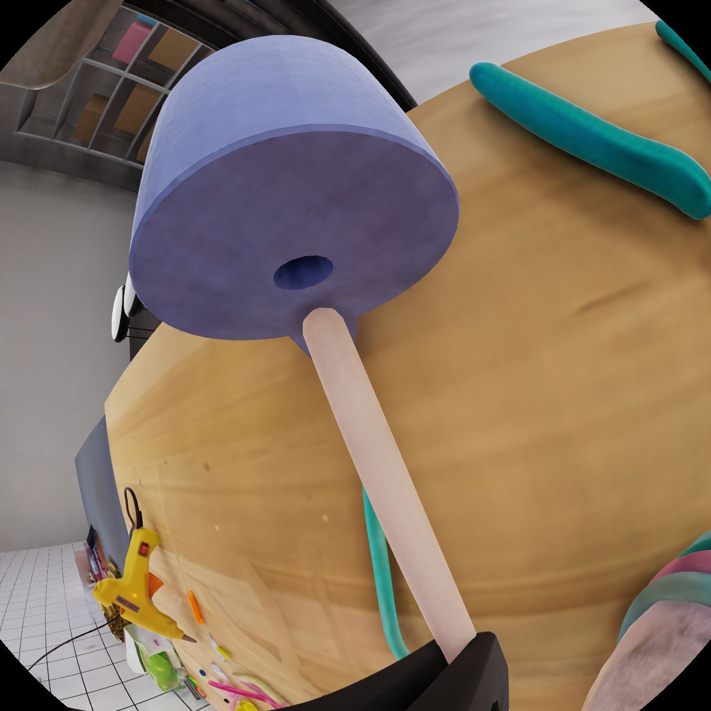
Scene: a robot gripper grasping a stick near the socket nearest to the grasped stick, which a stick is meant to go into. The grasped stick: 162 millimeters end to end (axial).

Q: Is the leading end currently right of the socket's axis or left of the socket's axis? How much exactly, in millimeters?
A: right, 0.6 mm

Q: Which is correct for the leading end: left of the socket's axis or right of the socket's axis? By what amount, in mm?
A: right, 0.6 mm

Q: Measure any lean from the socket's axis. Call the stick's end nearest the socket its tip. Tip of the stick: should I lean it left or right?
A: Right.

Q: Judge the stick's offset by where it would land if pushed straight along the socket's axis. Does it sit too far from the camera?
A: Yes.
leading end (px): (316, 311)
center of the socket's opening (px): (303, 273)
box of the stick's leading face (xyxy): [300, 302, 333, 320]
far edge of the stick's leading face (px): (318, 318)
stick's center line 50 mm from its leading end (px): (427, 569)
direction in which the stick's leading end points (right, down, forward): [-0.39, -0.89, 0.23]
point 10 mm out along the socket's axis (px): (318, 331)
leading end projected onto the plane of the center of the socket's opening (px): (313, 298)
